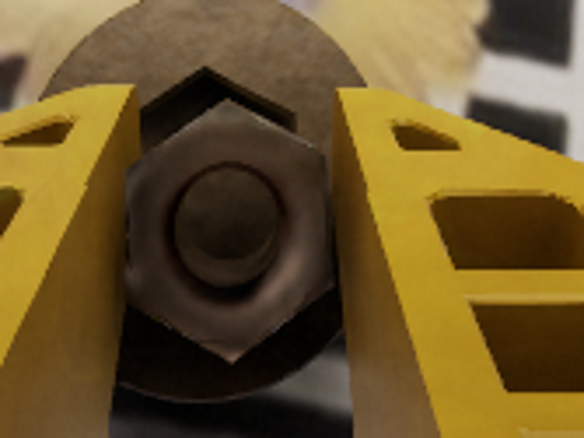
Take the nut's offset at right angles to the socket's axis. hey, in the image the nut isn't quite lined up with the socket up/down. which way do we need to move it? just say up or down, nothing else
up
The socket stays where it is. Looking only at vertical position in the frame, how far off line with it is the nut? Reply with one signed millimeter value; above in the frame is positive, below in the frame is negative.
-3.0 mm
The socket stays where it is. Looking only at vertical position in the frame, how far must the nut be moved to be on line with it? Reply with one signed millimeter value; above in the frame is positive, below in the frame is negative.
+3.0 mm
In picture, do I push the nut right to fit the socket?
No
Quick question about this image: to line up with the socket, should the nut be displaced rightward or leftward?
It should be displaced leftward.
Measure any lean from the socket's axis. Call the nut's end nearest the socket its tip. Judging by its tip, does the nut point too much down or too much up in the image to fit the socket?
up
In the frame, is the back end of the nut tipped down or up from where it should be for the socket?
down
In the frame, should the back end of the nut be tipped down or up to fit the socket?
up
